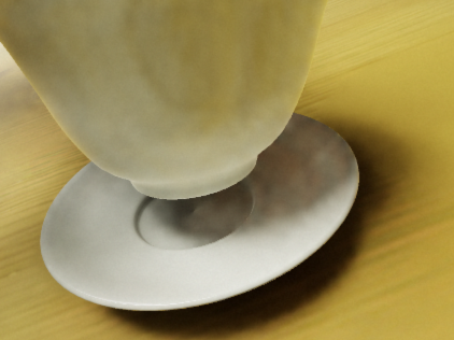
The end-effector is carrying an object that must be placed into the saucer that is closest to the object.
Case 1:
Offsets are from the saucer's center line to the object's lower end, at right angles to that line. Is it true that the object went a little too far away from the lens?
Yes
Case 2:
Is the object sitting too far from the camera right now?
Yes
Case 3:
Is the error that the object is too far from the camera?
Yes
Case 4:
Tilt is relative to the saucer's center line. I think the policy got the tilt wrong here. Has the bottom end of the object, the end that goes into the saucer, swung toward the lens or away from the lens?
toward
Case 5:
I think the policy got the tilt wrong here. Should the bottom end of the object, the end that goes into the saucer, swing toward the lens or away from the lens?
away
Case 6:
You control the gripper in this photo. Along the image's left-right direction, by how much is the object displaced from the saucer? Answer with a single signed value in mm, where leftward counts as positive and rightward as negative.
-3.0 mm
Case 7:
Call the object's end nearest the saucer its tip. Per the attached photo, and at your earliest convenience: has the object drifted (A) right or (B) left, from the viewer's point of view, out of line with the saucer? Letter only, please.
A
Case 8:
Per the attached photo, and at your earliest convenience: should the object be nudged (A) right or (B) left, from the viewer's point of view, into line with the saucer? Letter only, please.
B
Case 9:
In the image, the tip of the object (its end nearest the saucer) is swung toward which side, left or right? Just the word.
left
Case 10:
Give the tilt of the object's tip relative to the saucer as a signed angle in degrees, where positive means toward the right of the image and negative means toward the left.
-5°
